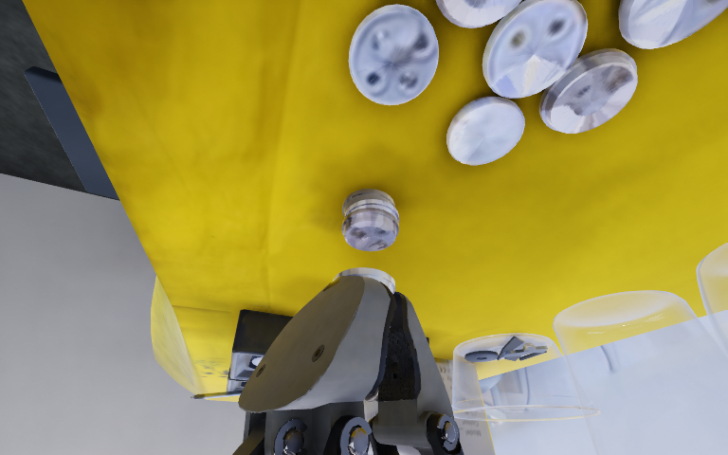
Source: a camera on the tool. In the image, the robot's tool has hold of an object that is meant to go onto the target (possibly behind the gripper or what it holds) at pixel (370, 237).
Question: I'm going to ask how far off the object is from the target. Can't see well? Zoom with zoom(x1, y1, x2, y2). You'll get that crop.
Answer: zoom(290, 190, 420, 320)
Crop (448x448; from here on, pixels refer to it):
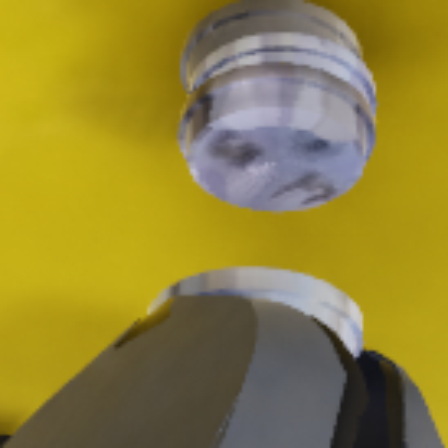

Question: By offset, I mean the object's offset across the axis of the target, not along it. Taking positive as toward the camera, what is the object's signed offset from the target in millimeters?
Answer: -4.9 mm
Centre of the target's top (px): (276, 163)
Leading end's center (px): (254, 319)
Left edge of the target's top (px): (185, 162)
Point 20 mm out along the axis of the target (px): (275, 299)
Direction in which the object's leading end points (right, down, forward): [0.03, -0.78, 0.63]

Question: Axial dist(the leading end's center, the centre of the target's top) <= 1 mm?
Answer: No
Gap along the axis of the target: 20.0 mm
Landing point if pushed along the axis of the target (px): (257, 184)
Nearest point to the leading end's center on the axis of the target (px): (275, 300)
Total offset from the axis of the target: 5.5 mm
